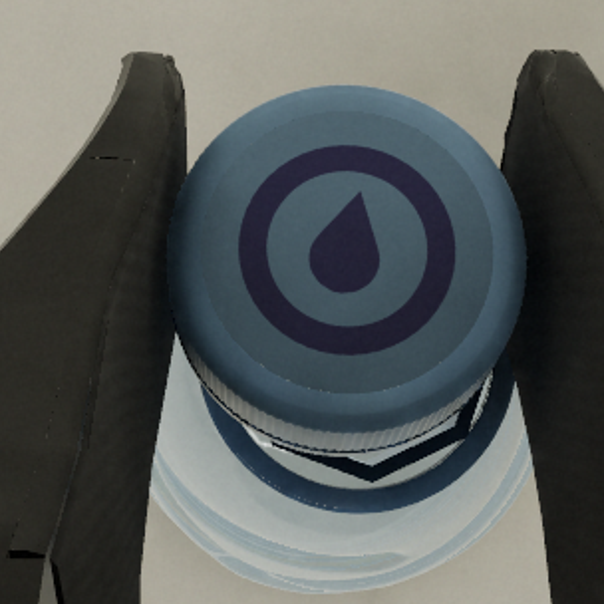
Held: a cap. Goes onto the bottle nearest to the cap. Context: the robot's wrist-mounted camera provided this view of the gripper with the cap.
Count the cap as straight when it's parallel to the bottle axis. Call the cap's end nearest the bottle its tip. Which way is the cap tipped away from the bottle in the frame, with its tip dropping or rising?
dropping
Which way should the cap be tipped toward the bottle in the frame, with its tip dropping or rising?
rising
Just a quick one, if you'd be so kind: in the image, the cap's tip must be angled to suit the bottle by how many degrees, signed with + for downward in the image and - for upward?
-8.9°
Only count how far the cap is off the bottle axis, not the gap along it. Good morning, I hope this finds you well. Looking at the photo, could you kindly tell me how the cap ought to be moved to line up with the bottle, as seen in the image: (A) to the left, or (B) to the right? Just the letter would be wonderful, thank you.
B
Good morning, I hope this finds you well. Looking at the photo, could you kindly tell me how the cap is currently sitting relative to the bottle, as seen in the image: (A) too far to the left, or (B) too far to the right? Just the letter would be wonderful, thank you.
A
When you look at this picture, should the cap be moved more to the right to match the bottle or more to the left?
right
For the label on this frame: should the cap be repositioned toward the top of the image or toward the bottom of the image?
Bottom
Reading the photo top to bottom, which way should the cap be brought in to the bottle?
Toward the bottom
